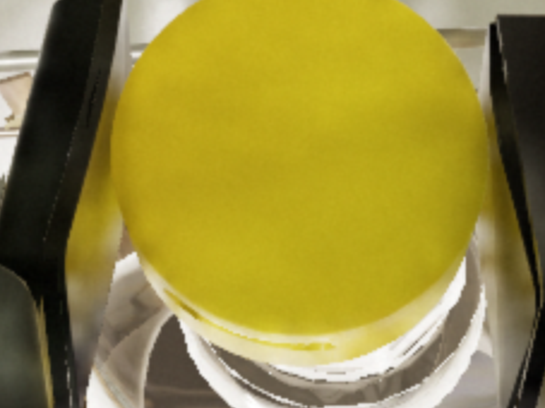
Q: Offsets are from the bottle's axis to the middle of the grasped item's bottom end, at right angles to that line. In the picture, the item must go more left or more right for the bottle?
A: More right
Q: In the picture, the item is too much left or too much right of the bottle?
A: Too much left
